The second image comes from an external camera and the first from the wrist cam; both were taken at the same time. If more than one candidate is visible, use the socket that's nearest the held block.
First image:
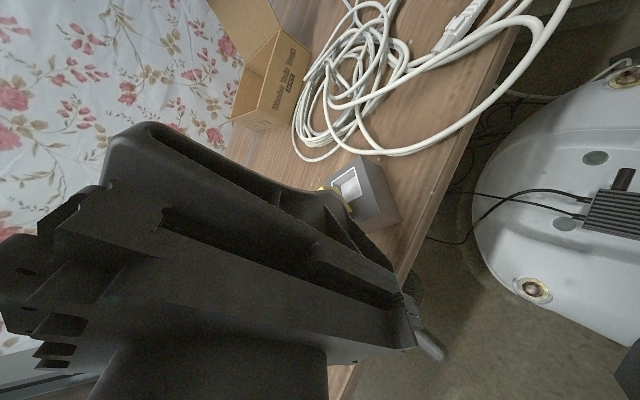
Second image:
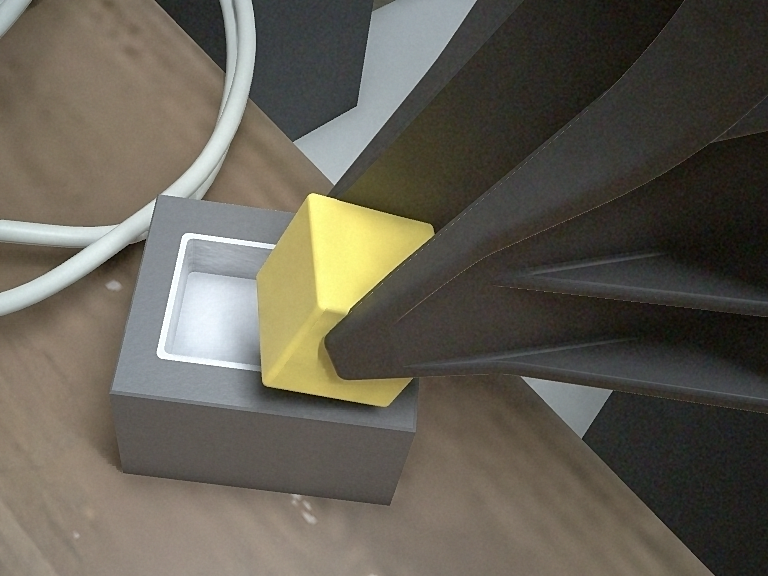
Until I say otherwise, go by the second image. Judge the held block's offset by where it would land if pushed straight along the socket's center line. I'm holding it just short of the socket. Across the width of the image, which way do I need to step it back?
To the left.
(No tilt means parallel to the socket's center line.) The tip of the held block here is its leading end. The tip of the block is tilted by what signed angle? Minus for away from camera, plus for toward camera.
+8°
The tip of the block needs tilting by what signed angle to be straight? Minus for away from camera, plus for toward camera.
-8°
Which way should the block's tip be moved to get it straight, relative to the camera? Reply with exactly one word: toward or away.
away
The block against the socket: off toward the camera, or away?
toward the camera
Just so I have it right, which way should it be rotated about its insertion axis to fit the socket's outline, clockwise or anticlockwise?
Clockwise
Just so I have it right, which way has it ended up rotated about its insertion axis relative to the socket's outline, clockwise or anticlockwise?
Anticlockwise
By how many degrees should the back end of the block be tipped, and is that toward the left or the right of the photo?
20°, toward the left.
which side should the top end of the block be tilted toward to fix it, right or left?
left
